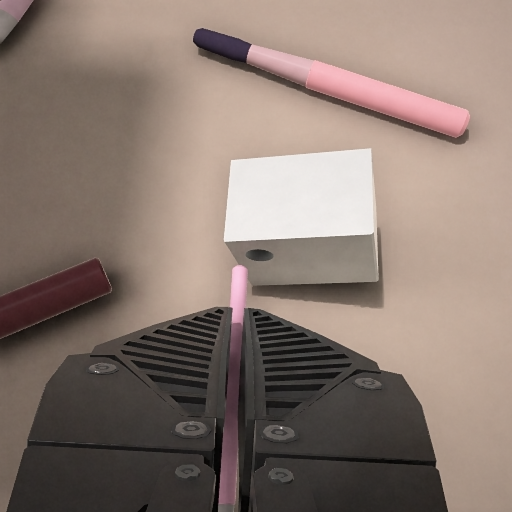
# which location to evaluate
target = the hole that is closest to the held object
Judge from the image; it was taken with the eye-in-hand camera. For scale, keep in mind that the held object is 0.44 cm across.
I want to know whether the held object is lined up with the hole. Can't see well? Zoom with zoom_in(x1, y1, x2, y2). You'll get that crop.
zoom_in(170, 230, 310, 370)
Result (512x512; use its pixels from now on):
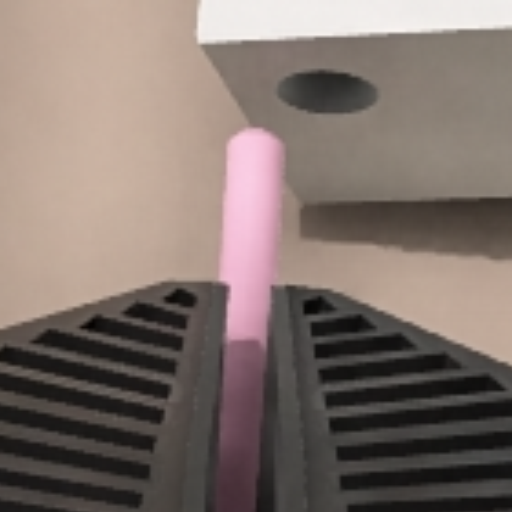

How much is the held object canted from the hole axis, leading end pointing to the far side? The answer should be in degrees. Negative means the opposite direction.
0

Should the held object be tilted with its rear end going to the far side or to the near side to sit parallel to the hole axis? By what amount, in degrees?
0°

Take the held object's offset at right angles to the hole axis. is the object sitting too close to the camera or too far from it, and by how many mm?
too close to the camera, 2.4 mm

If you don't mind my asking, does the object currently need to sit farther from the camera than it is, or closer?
farther

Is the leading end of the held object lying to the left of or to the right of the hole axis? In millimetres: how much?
5.3 mm left

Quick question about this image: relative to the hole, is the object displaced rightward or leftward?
It's displaced leftward.
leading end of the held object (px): (256,136)
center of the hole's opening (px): (327,93)
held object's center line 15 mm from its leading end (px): (246,318)
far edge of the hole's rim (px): (325,114)
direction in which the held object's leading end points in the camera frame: [0.04, -0.91, 0.42]
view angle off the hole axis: 65°
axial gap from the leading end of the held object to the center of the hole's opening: 5.2 mm
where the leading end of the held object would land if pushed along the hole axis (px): (261,76)
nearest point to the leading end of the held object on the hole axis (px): (323,152)
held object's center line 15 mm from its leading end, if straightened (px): (243,318)
